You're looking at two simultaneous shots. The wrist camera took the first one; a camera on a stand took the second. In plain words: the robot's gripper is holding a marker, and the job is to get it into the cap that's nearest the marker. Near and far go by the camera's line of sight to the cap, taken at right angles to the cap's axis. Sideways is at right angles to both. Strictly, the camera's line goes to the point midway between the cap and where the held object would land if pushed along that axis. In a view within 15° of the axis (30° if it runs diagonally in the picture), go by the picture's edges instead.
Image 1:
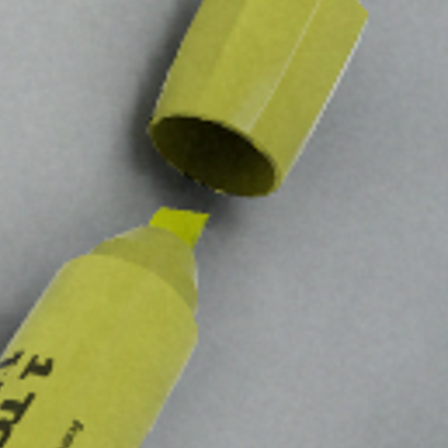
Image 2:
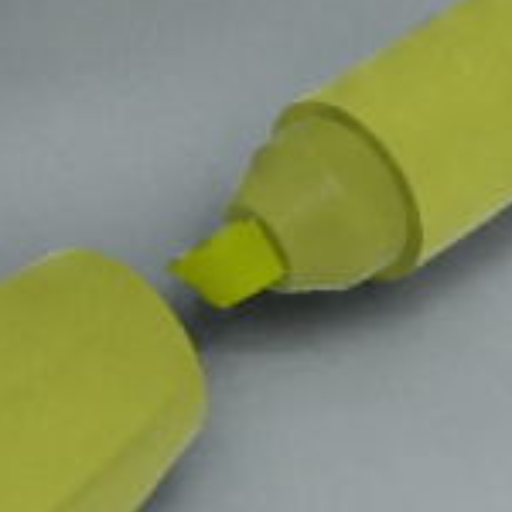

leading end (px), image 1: (192, 209)
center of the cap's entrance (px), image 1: (213, 156)
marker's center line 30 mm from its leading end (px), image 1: (69, 415)
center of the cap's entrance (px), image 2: (116, 347)
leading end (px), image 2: (180, 288)
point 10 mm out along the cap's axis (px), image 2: (205, 278)
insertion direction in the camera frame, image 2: [-0.70, 0.46, -0.55]
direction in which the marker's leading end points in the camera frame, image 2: [-0.81, 0.48, -0.32]
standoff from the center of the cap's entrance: 0.7 cm
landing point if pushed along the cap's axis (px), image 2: (114, 338)
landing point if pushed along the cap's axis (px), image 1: (219, 156)
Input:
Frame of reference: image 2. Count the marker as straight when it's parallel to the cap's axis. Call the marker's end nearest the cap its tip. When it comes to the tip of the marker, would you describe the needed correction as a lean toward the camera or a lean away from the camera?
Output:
Toward
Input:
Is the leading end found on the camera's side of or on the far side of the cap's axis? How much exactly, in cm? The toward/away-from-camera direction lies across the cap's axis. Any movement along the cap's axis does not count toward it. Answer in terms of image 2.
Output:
0.0 cm
